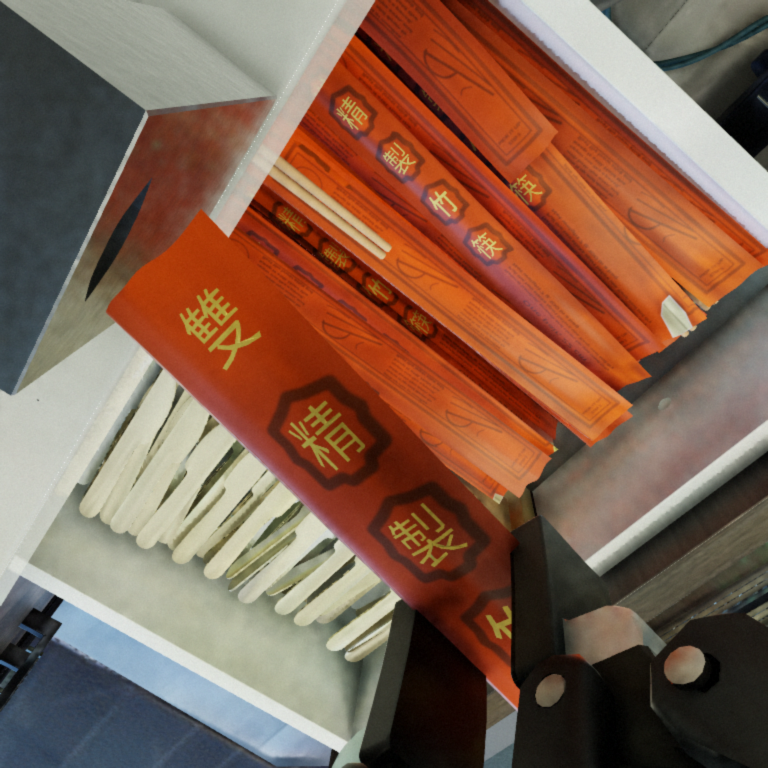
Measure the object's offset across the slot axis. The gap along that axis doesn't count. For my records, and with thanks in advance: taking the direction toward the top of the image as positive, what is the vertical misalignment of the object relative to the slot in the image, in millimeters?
+0.7 mm

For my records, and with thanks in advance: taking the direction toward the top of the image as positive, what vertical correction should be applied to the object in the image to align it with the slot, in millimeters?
-0.7 mm

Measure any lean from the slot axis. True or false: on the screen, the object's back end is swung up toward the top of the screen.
False

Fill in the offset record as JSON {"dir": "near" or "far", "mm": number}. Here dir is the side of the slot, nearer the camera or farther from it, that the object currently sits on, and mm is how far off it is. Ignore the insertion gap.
{"dir": "near", "mm": 15.7}
